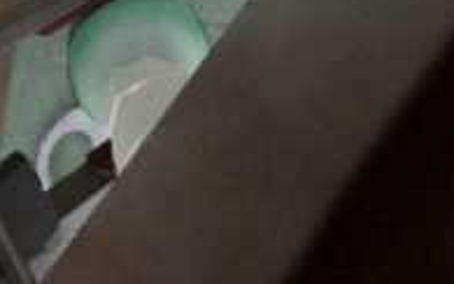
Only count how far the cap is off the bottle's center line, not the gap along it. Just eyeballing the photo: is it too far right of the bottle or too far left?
It's too far right.
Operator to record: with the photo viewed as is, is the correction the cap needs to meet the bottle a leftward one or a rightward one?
Leftward
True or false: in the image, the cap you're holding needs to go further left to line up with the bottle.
True
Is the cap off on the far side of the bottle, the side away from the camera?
No
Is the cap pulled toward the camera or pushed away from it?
pulled
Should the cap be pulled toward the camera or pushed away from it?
pushed
